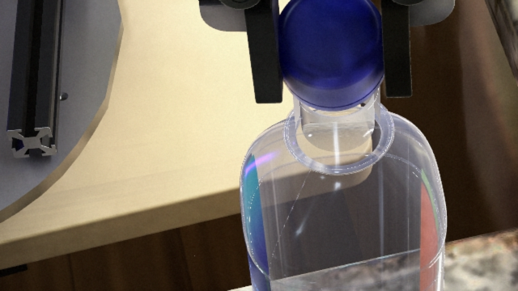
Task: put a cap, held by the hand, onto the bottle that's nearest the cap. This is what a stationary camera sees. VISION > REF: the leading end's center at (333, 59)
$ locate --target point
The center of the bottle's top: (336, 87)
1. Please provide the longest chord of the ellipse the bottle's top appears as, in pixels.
88
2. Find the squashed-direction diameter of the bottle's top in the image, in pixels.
65
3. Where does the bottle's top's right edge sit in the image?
(380, 85)
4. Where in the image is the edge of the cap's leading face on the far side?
(329, 7)
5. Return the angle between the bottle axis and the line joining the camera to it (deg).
41.7
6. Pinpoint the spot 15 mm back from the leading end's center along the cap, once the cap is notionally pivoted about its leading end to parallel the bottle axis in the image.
(331, 22)
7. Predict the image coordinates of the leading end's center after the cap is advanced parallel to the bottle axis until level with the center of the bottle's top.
(334, 86)
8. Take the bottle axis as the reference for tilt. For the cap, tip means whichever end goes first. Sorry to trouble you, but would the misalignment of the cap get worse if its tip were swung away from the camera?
Yes
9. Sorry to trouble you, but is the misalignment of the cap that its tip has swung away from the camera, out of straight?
Yes
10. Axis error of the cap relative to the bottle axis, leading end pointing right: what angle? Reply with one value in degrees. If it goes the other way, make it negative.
+1.9
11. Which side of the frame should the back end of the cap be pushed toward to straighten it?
Right
